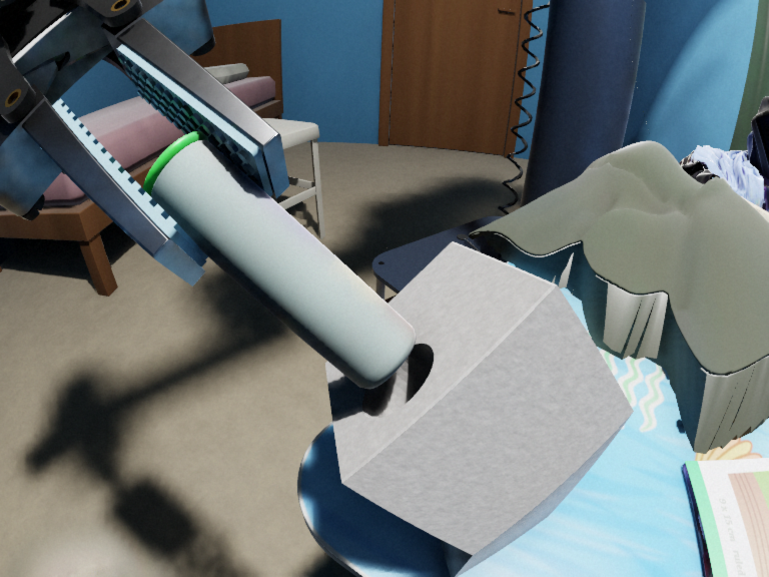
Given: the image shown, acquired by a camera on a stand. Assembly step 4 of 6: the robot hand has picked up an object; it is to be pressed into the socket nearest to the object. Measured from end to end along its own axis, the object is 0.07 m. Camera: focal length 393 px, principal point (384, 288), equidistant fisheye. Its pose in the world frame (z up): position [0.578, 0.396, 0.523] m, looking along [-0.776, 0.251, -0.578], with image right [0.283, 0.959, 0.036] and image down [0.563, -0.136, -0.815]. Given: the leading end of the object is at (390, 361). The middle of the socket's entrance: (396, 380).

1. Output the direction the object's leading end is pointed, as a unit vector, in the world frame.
[0.44, 0.65, -0.62]
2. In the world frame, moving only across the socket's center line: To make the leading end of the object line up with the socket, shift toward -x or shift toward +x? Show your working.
Move toward the bottom of the picture ≈ 2.4 mm, along [0.33, -0.78, -0.54]
Move further from the camera ≈ -1.9 mm, along [-0.89, -0.06, -0.46]
x: 2.4 × 0.33 + -1.9 × -0.89 = 2.5 mm
Answer: +x
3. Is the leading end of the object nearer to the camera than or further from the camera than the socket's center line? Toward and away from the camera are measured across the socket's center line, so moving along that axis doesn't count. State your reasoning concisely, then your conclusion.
Leading end at (390, 361), socket at (396, 380)
Gap along the axis ≈ 3.7 mm
Pushed straight in, it lands at (400, 370)
Its miss has a component of 3.7 px further from the camera
Scale that way ≈ 1.97 px/mm
Offset = 3.7 / 1.97 = 1.9 mm
Answer: further
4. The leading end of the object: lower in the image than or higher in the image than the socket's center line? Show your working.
Leading end at (390, 361), socket at (396, 380)
Gap along the axis ≈ 3.7 mm
Pushed straight in, it lands at (400, 370)
Its miss has a component of 10.1 px toward the top of the picture
Scale that way ≈ 4.15 px/mm
Offset = 10.1 / 4.15 = 2.4 mm
Answer: higher
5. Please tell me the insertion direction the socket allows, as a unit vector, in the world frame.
[0.33, 0.63, -0.71]
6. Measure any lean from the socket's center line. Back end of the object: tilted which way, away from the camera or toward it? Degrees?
Away from the camera, 8°
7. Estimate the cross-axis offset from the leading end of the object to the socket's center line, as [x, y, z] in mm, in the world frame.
[2.4, -1.8, -0.5]
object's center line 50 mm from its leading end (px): (231, 217)
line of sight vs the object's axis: 72°
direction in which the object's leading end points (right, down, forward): [0.72, 0.67, 0.18]
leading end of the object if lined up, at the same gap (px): (386, 370)
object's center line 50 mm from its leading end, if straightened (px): (232, 209)
